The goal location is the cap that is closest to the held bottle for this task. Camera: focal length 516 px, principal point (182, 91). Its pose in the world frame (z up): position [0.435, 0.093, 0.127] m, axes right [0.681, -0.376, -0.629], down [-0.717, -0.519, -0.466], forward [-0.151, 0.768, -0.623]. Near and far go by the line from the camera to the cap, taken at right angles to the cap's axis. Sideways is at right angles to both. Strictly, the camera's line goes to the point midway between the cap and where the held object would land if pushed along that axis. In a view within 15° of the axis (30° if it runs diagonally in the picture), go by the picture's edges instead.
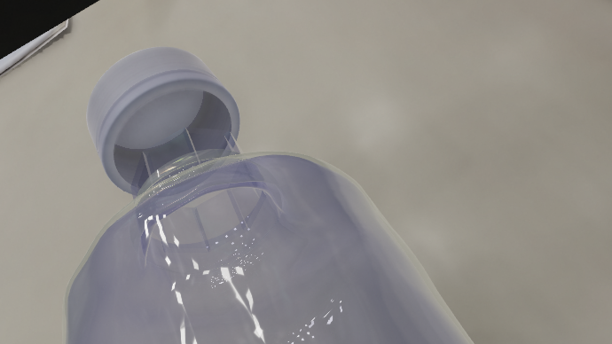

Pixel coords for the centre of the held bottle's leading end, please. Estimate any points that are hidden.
(189, 172)

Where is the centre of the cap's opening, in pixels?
(174, 142)

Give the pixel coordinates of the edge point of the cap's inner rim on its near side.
(148, 100)

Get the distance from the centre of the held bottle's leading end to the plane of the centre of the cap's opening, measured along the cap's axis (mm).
2.9

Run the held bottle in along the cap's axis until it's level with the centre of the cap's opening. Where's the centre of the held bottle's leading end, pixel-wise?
(184, 163)

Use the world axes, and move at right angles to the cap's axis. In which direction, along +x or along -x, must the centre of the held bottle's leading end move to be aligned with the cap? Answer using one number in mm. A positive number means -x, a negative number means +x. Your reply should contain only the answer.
-2.8

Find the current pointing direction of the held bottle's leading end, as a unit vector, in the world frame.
[0.13, 0.99, -0.07]

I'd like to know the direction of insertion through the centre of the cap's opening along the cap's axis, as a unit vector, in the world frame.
[0.00, 1.00, 0.00]

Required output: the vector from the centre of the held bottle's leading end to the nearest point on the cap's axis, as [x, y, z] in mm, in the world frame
[2.8, 0.0, 6.5]

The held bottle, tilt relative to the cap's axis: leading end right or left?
right

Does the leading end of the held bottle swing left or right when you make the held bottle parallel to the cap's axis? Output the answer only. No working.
left

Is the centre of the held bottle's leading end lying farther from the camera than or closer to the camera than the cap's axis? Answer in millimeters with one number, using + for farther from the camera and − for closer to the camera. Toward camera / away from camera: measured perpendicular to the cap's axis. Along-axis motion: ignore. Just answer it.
7.0
